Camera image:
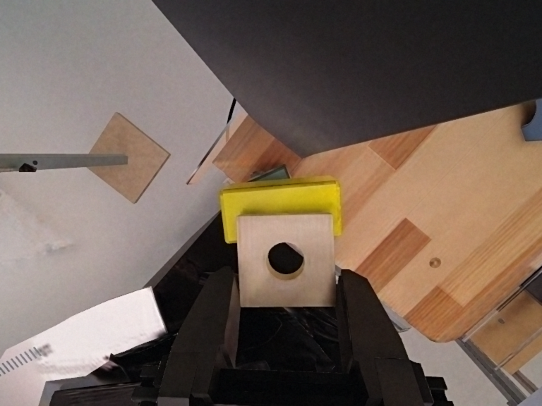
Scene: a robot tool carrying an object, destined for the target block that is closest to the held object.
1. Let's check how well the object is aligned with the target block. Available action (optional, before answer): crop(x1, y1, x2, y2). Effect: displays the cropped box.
crop(160, 150, 390, 380)
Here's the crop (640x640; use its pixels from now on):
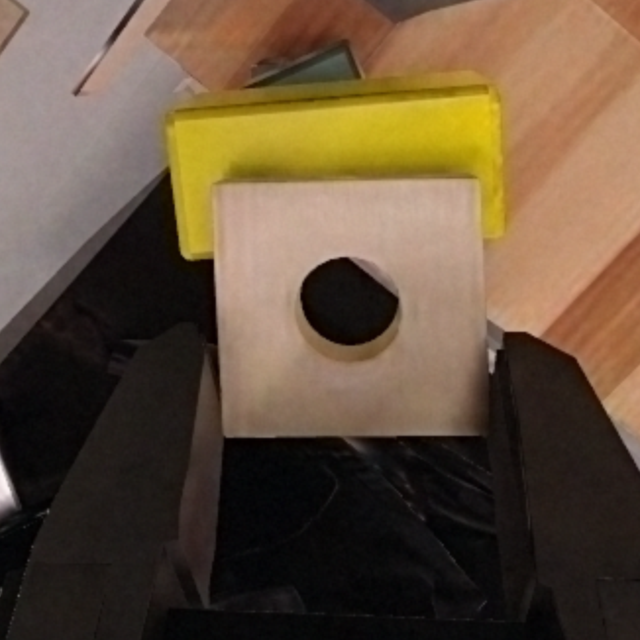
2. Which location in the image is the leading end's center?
[351, 294]
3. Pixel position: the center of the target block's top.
[334, 176]
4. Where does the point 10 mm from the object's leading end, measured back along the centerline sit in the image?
[349, 307]
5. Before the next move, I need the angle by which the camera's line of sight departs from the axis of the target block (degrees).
13 degrees
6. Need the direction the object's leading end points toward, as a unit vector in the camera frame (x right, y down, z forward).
[0.08, -0.03, 1.00]
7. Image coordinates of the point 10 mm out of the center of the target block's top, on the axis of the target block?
[333, 189]
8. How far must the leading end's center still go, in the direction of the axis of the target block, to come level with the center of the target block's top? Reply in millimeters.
Hard to tell when looking along the axis: about 3 to 17 mm. A side view would help.
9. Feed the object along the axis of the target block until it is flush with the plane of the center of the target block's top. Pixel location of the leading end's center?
[351, 282]
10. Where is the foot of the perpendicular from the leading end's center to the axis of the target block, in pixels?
[333, 183]
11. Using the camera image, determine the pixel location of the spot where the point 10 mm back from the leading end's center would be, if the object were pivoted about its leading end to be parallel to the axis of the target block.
[350, 316]
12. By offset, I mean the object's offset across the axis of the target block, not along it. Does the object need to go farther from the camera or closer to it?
Closer to the camera, by 19.7 mm.
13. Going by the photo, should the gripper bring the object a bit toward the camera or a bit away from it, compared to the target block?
A bit toward the camera, 19.7 mm.
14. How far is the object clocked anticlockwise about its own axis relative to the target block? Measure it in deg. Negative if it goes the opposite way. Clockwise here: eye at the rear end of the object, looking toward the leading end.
-2
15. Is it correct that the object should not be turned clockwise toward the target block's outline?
Yes
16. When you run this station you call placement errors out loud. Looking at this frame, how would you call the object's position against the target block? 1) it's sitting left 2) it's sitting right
2
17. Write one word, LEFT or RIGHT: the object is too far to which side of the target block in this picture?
RIGHT
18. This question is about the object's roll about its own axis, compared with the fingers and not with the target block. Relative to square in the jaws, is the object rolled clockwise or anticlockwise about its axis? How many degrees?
Anticlockwise, 1 degree
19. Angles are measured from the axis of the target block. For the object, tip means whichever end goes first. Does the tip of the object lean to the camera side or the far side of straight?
It leans to the far side, by 9°.
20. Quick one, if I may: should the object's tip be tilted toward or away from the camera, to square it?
Toward
